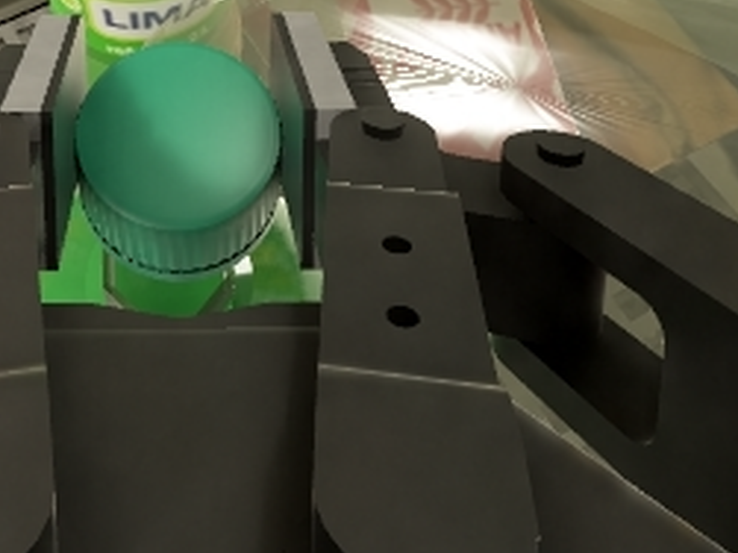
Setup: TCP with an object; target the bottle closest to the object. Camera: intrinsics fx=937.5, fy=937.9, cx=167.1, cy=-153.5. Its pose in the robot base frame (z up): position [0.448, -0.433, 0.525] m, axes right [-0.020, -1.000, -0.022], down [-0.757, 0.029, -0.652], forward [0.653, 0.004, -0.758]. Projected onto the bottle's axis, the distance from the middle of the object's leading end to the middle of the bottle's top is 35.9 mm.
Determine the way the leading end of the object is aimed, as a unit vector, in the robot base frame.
[-0.08, 0.00, -1.00]

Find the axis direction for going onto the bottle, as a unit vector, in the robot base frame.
[0.00, 0.00, -1.00]

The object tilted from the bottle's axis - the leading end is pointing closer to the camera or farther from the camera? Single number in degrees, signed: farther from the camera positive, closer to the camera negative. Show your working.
If it were straight, the object would be seen about 21° from end-on
It's seen about 26° from end-on
Its rear end leans 26 - 21 = 5° farther from the camera, so its leading end points closer to the camera
Final answer: -5

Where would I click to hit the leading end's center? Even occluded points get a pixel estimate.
(179, 178)

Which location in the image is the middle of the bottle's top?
(167, 254)

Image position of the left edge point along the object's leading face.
(79, 184)

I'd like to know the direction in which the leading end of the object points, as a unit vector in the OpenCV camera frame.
[0.02, 0.71, 0.71]

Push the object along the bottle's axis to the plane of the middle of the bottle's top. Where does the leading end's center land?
(181, 252)
